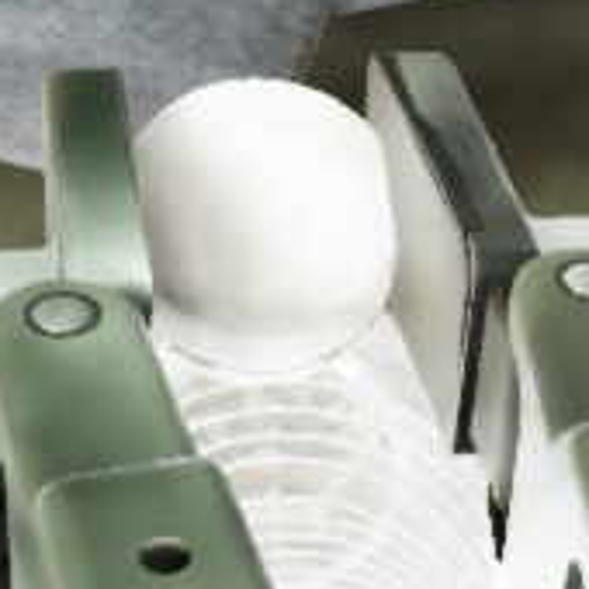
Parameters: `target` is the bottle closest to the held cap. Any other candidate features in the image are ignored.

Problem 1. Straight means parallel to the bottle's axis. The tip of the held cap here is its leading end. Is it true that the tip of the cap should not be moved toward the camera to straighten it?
No
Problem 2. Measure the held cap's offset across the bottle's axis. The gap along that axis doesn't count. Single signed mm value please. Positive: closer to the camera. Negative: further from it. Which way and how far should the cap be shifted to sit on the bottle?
15.4
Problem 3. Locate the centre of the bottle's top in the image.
(264, 414)
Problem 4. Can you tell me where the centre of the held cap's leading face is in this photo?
(253, 253)
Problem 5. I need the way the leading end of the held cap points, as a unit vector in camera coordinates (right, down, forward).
[-0.18, 0.43, 0.89]
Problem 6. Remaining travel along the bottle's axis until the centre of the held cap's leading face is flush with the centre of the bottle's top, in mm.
5.1 mm
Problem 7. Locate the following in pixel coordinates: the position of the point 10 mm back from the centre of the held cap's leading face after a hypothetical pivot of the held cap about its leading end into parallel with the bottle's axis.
(249, 203)
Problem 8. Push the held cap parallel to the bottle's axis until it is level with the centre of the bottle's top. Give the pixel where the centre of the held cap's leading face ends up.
(255, 277)
